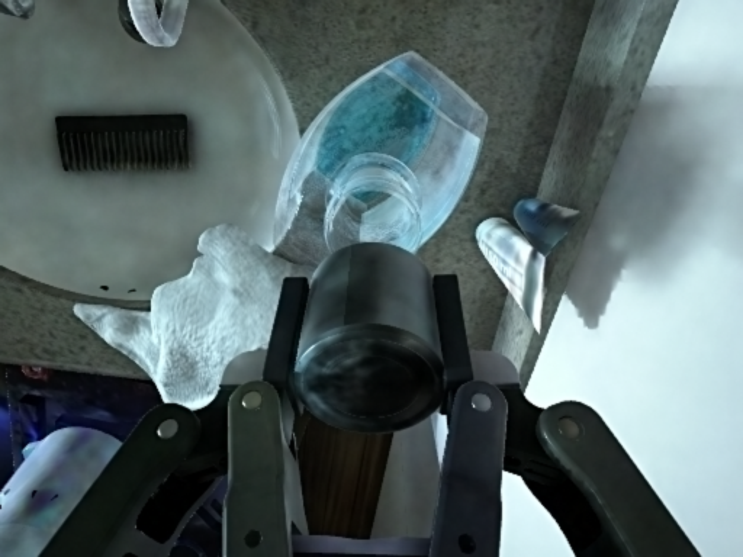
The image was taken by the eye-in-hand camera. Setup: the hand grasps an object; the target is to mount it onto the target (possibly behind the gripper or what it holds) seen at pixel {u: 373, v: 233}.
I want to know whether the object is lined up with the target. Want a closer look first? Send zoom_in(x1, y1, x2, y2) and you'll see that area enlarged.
zoom_in(210, 120, 580, 490)
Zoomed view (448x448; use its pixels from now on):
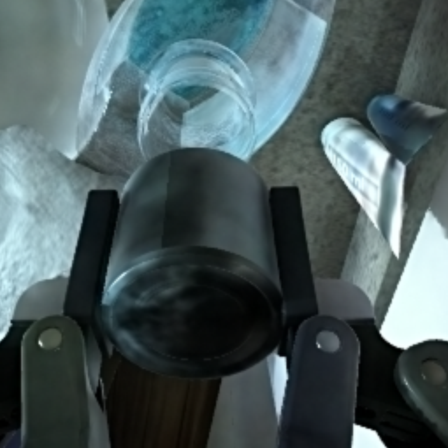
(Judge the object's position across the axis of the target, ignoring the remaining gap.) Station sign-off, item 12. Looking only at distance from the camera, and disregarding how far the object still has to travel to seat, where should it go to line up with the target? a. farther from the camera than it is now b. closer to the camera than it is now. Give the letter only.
b
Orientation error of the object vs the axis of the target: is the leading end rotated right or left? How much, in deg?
Right, 0.8 deg
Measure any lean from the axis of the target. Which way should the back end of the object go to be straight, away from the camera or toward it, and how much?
Toward the camera, 8.3 degrees.
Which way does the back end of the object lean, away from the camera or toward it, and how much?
Away from the camera, 8.3 degrees.
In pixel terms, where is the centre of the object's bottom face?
(196, 211)
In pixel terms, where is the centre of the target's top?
(197, 137)
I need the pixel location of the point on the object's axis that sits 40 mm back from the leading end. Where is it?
(192, 318)
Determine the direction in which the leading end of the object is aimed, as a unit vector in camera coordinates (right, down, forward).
[0.02, -0.56, 0.83]
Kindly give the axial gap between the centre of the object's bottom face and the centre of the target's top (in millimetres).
14 mm
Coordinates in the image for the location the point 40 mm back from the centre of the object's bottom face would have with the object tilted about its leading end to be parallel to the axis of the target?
(195, 298)
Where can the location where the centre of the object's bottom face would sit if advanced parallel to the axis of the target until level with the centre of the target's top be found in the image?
(196, 189)
